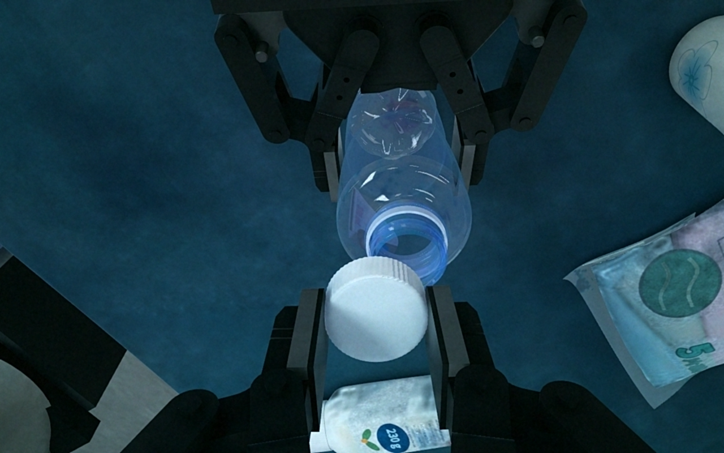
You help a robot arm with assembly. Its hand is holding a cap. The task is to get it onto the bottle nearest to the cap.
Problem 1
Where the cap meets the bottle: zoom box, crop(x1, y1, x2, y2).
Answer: crop(280, 160, 530, 410)
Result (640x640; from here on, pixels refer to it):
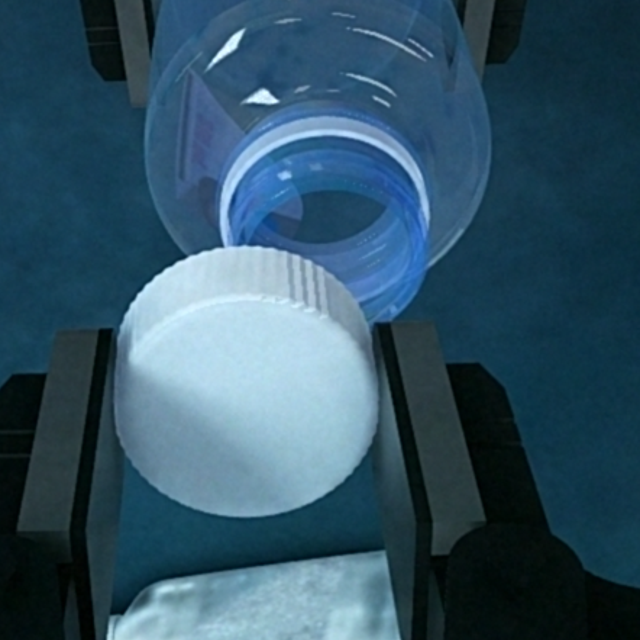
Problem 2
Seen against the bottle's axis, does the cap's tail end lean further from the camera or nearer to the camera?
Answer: Nearer
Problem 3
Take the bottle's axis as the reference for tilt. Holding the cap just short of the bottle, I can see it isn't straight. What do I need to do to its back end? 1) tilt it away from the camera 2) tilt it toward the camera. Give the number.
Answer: 1
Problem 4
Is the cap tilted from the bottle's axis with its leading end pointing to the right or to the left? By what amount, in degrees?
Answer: Left, 1.1°
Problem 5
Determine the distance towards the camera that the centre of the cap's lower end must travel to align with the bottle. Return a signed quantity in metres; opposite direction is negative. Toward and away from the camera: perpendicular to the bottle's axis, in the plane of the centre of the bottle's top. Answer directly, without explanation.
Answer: -0.0066
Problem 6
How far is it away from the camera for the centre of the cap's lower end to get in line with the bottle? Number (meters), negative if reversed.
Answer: 0.0066
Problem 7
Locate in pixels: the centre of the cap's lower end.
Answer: (244, 358)
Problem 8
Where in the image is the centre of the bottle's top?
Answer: (329, 263)
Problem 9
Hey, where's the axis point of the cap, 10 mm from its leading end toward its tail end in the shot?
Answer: (246, 405)
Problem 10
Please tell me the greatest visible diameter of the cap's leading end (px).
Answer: 257 px
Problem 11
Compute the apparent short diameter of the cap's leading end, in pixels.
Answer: 217 px
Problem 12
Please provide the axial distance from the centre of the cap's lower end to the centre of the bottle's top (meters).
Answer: 0.0298 m
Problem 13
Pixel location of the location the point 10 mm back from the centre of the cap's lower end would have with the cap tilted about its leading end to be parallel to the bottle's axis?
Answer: (245, 410)
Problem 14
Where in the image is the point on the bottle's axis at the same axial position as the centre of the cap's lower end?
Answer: (344, 394)
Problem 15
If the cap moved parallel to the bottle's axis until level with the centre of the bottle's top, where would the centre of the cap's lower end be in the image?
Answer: (241, 229)
